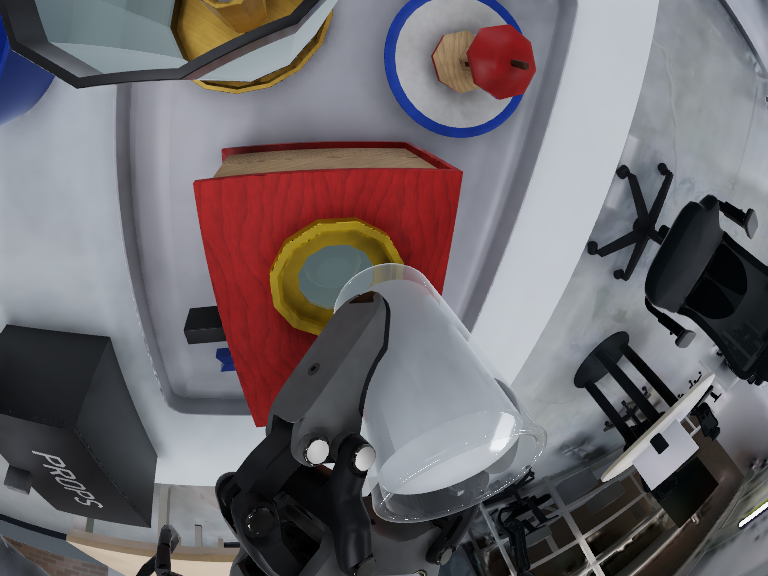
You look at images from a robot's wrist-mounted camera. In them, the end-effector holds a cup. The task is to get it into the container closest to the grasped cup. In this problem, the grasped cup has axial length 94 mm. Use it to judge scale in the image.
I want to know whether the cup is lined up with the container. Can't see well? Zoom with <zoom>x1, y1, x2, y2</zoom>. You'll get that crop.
<zoom>200, 150, 590, 540</zoom>
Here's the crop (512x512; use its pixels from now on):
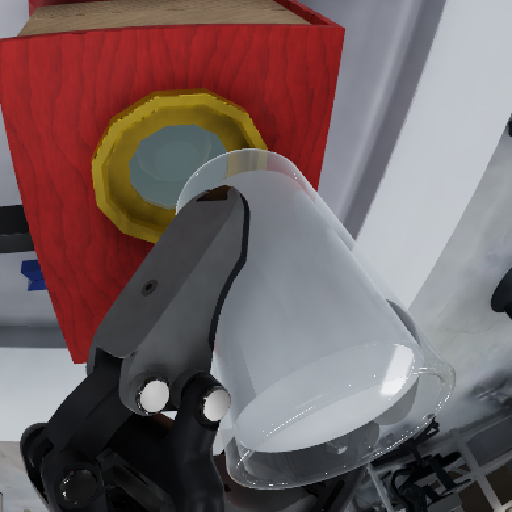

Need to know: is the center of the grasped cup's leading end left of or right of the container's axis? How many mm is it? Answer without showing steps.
Right, 16.3 mm

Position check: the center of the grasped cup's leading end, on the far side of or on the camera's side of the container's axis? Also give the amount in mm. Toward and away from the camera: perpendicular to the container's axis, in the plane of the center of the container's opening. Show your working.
Leading end at [240, 204], container at [181, 177]
Gap along the axis ≈ 5.8 mm
Pushed straight in, it lands at [236, 195]
Its miss has a component of 36.5 px away from the camera
Scale that way ≈ 2.22 px/mm
Offset = 36.5 / 2.22 = 16.4 mm
Answer: Far side, 16.4 mm

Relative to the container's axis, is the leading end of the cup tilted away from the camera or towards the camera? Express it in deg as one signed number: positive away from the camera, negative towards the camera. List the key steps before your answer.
Leading end at [240, 204]
50 mm back along its center line: [287, 306]
If it were straight, that would be at [287, 308]
The difference has a component of 2.3 px towards the camera
At about 2.02 px/mm, that's 2.3 / 2.02 = 1.1 mm
Its tail end leans asin(1.1 / 50) = 1° that way, so its leading end points away from the camera
Answer: 1

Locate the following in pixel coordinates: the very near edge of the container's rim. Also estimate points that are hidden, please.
[154, 111]

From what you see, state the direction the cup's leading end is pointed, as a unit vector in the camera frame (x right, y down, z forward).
[-0.26, -0.53, 0.80]

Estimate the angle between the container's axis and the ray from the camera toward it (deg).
35°
